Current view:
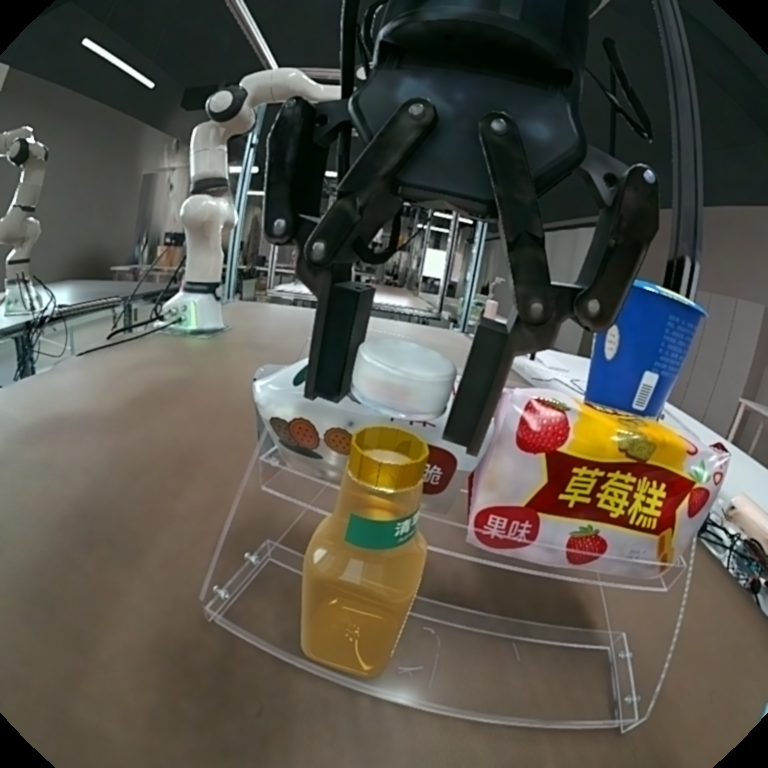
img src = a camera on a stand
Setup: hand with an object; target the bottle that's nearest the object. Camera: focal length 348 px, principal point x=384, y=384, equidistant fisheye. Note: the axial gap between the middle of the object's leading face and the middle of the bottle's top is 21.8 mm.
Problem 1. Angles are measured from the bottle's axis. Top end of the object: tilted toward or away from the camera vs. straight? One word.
toward
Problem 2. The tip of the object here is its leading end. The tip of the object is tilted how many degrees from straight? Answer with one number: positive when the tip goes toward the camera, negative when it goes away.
-4°
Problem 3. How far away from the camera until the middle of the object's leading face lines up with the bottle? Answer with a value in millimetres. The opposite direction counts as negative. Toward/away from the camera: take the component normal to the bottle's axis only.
0
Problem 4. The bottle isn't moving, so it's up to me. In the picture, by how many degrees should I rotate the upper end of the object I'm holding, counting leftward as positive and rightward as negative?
4°
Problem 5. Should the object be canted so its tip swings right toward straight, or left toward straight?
Right
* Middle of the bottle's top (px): x=390, y=443
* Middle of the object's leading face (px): x=399, y=395
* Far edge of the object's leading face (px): x=402, y=377
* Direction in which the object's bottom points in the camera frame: [-0.21, 0.89, 0.39]
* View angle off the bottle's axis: 62°
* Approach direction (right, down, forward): [-0.16, 0.93, 0.32]
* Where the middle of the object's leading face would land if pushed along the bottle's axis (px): x=389, y=443
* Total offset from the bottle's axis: 1 mm
